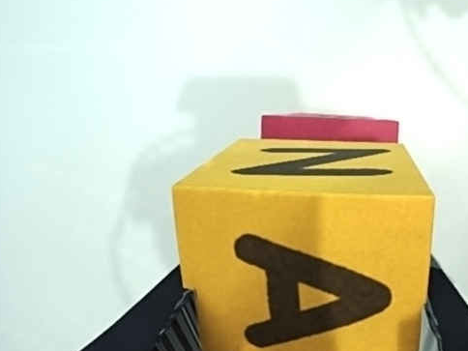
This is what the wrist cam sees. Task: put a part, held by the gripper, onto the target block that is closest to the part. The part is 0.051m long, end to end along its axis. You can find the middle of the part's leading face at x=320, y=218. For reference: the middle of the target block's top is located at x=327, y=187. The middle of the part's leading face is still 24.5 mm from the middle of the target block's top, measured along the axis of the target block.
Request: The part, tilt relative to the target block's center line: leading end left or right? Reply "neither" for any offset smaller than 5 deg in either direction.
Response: neither

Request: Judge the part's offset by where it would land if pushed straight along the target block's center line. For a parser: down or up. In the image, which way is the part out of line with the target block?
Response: down

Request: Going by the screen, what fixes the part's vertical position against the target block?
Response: Bring it higher

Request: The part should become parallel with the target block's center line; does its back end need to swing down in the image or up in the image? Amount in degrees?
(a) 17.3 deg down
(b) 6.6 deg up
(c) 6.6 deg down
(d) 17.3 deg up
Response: b

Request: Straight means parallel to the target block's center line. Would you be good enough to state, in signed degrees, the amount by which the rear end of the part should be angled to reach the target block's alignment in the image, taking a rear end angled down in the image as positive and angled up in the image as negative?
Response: -6.6°

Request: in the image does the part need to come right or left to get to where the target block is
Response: right

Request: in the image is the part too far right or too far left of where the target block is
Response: too far left
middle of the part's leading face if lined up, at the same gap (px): x=324, y=201
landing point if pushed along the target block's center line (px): x=323, y=202
